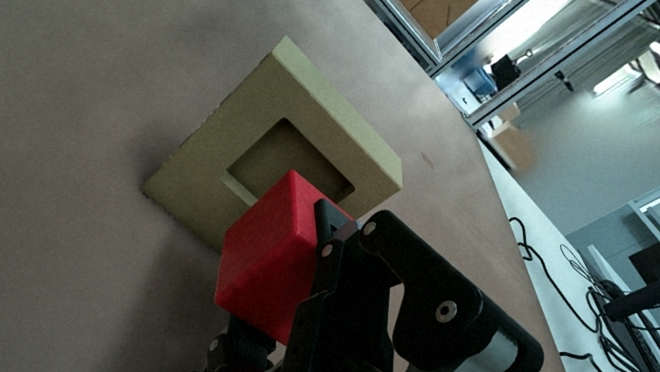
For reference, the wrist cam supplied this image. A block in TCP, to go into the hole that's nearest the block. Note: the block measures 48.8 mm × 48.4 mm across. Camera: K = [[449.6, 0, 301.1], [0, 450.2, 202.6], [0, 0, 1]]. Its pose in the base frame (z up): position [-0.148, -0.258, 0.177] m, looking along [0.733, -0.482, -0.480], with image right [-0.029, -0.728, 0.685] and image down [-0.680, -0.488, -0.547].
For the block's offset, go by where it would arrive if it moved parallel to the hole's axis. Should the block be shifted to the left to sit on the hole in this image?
Yes

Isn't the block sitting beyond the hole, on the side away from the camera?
Yes

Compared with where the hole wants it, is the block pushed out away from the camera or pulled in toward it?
Pushed out

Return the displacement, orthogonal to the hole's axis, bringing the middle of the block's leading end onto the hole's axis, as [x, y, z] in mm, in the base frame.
[4.0, 14.8, 5.3]

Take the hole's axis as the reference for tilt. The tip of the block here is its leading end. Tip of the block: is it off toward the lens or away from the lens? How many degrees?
Away from the lens, 4°

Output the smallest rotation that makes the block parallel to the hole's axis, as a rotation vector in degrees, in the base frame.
[-2, -8, -8]

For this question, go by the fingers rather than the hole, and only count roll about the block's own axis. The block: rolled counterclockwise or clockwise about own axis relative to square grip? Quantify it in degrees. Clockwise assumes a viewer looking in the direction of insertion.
0°

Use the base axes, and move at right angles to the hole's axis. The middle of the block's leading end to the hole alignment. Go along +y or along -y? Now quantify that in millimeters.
+y, 14.8 mm

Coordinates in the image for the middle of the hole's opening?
(285, 183)

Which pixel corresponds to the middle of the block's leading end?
(293, 228)

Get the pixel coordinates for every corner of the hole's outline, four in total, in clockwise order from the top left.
(217, 177), (284, 115), (357, 189), (287, 240)

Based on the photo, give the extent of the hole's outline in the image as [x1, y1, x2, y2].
[217, 115, 357, 240]

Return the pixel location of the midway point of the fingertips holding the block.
(292, 245)

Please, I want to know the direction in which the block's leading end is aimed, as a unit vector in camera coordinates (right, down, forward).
[-0.05, -0.53, 0.85]

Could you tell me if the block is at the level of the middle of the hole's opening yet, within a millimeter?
no

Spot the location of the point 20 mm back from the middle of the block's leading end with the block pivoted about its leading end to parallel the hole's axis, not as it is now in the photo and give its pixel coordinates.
(286, 253)

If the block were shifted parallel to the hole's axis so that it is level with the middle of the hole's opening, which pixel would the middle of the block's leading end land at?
(300, 207)
